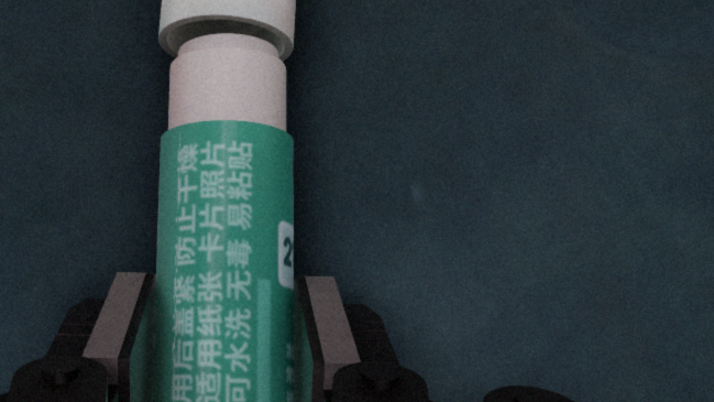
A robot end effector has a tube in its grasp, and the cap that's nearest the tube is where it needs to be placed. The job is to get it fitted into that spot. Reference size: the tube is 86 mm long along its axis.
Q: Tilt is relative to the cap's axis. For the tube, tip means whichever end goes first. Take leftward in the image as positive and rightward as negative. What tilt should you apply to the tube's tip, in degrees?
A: -3°
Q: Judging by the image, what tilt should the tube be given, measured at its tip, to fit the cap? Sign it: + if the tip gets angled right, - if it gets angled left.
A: 3°
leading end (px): (228, 53)
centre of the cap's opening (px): (225, 45)
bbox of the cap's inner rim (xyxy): [167, 19, 283, 68]
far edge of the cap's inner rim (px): (224, 68)
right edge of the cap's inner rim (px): (284, 50)
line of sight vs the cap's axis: 66°
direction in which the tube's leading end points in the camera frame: [0.01, -0.97, 0.22]
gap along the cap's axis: 1.6 mm
